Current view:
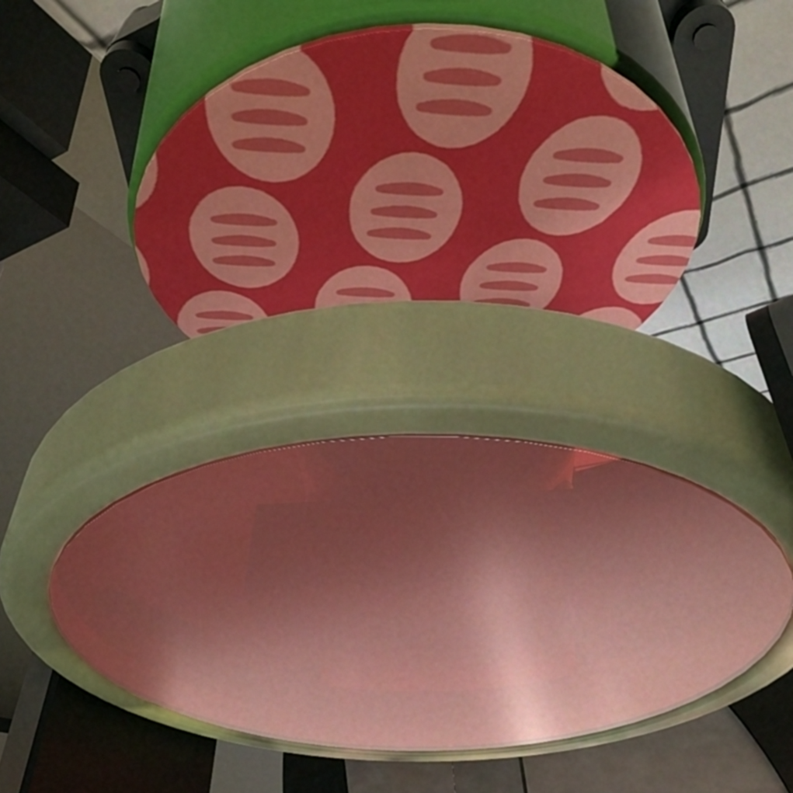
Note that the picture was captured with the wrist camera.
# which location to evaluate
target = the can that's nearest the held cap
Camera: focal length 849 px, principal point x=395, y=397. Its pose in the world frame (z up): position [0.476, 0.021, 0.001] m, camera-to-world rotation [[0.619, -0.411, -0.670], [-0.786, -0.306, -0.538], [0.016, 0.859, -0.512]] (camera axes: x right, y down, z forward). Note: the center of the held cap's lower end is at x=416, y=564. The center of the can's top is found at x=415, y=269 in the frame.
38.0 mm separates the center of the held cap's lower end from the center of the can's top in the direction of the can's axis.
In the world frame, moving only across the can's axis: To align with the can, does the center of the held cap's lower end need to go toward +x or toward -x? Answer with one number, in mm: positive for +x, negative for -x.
-1.5

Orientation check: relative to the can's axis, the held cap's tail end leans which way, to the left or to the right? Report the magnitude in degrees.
left, 1.3°

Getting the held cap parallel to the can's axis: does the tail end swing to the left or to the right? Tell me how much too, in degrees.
right, 1.3°

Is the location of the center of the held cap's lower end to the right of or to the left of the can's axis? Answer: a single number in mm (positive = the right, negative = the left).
-0.9

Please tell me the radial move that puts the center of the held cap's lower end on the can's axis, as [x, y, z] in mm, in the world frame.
[-1.5, -2.5, 0.0]

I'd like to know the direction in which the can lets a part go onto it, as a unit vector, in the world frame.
[0.00, 0.00, -1.00]

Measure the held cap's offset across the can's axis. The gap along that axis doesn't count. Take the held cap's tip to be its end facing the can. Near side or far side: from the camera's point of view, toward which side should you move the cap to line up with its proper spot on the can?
Far side

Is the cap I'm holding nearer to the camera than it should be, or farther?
It's nearer than it should be.

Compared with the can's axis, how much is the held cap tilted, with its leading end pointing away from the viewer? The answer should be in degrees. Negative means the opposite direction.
8.0

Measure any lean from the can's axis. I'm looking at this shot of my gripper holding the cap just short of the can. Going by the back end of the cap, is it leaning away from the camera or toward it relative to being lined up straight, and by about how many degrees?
Toward the camera, 8.0°

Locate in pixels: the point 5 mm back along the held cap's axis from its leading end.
x=416, y=613

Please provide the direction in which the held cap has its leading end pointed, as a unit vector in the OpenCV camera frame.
[0.01, -0.78, 0.63]

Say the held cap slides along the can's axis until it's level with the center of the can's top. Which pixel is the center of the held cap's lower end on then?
x=406, y=255
